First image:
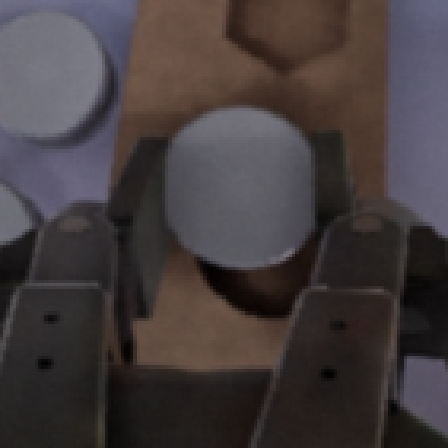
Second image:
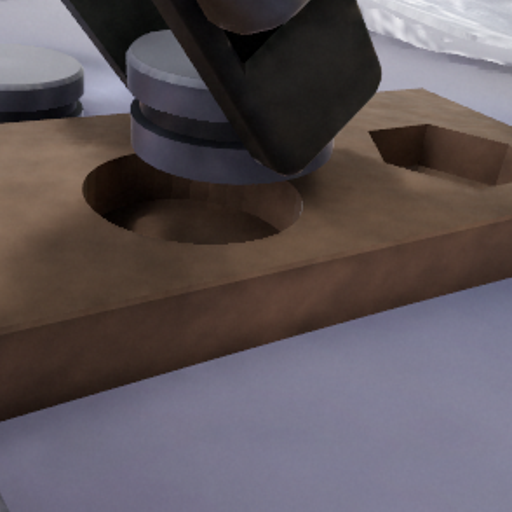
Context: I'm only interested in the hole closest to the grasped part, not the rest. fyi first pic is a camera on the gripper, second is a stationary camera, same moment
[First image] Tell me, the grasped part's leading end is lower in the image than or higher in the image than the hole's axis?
higher
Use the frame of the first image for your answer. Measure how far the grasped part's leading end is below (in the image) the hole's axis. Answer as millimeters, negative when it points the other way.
-10.1
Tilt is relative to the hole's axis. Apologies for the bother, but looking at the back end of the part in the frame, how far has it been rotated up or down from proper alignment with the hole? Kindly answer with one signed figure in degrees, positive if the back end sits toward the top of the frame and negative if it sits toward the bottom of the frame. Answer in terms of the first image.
-4°
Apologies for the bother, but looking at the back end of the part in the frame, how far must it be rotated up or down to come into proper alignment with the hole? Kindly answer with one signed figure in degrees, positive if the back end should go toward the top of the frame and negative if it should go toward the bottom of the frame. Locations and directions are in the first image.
+4°
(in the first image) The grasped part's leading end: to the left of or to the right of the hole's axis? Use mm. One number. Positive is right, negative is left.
-5.3
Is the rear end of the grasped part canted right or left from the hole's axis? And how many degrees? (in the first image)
0 deg
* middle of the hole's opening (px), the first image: (271, 241)
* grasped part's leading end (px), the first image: (246, 193)
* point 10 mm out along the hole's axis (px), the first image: (268, 236)
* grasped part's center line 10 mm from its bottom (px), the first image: (242, 188)
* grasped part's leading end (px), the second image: (232, 146)
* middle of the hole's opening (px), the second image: (194, 191)
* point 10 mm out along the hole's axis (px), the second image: (199, 130)
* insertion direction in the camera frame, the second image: [-0.10, 0.85, 0.51]
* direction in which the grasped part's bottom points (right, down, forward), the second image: [-0.04, 0.84, 0.55]
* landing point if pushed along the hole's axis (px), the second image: (229, 170)
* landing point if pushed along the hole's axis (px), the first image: (248, 197)
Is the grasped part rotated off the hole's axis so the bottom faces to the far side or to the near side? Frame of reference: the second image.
far side
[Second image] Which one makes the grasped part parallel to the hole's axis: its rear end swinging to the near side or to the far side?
far side
